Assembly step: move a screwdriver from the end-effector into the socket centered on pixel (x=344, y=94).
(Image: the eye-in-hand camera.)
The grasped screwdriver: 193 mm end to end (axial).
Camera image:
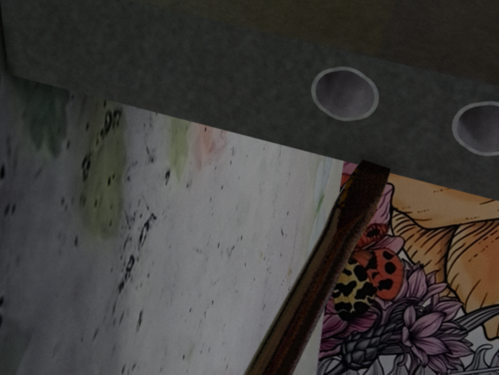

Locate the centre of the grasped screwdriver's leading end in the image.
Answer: x=376, y=165

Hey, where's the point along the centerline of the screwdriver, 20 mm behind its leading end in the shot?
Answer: x=337, y=240

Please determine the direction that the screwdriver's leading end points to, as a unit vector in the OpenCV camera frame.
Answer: [0.41, -0.54, 0.73]

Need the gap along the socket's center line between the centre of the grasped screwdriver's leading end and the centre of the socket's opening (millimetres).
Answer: 16 mm

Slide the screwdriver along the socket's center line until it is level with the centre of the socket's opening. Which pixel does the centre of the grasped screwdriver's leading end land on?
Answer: x=390, y=114

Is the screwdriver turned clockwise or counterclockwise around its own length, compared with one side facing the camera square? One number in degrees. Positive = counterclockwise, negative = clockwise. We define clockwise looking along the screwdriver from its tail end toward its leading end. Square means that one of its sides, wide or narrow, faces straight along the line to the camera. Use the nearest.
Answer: +11

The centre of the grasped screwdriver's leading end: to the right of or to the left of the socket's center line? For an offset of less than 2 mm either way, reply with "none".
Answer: right

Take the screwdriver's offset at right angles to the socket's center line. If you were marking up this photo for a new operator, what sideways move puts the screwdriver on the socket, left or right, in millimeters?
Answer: Left, 9 mm

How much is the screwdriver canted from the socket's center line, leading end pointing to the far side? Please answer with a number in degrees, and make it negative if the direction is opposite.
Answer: -1

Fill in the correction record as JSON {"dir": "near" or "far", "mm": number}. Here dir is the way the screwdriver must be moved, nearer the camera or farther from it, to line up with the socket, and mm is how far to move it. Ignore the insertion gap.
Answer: {"dir": "near", "mm": 1}

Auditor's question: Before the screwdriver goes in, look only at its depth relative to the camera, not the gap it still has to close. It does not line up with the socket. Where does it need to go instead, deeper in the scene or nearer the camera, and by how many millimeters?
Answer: Nearer the camera, 1 mm

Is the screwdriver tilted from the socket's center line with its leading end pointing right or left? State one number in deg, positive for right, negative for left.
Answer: +7

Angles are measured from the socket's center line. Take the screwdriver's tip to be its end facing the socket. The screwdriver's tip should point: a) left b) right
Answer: a
